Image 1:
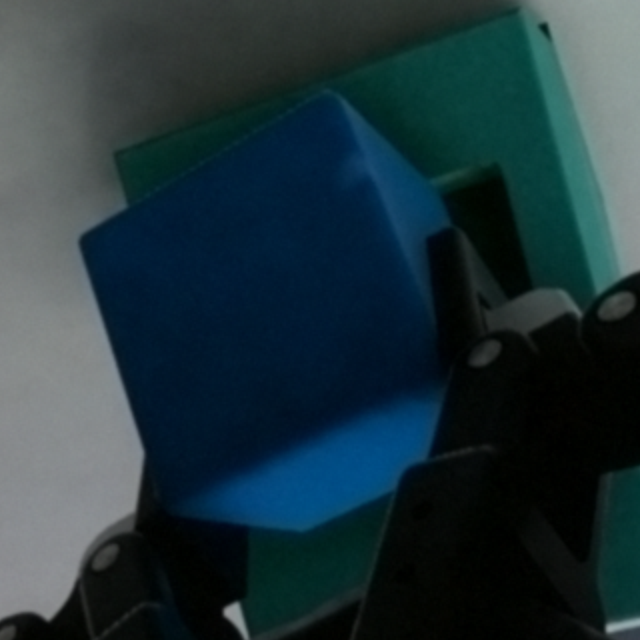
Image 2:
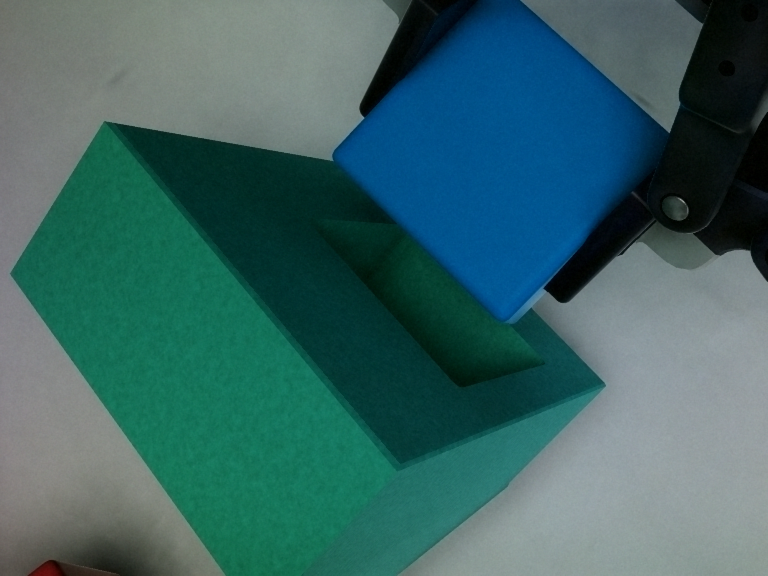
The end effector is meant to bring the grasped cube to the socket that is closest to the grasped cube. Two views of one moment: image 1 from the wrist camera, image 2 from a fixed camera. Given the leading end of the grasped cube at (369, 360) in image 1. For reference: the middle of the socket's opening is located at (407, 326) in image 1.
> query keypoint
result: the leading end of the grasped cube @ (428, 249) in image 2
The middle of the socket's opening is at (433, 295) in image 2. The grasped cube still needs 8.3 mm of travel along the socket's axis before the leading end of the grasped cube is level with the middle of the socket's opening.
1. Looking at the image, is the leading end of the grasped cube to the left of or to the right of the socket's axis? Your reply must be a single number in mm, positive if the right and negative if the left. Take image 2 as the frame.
-7.7

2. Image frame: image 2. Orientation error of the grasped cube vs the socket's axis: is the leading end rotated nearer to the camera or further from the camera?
nearer

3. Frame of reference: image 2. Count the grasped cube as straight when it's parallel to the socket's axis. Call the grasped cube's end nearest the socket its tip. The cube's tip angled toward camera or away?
toward

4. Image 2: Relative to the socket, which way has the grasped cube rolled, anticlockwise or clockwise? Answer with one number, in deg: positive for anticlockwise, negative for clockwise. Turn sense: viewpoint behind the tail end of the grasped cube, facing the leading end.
11

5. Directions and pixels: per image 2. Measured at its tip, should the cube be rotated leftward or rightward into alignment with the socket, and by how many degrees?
Rightward, 4°

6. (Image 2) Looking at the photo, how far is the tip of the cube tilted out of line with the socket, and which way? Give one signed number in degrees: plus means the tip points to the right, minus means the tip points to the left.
-4°
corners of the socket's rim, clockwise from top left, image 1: (255, 235), (498, 157), (568, 422), (323, 481)
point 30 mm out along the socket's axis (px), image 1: (361, 336)
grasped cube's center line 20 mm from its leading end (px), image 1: (325, 339)
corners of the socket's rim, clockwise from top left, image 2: (304, 217), (414, 225), (547, 363), (458, 388)
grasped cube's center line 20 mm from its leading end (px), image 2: (489, 185)
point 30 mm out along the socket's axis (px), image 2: (517, 197)
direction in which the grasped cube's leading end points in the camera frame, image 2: [-0.69, 0.72, 0.09]
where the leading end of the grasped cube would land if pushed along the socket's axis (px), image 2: (406, 276)
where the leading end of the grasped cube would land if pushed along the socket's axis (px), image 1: (382, 356)

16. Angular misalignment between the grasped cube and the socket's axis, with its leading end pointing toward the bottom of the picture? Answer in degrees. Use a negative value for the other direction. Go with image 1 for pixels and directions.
16

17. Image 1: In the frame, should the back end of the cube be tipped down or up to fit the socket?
down
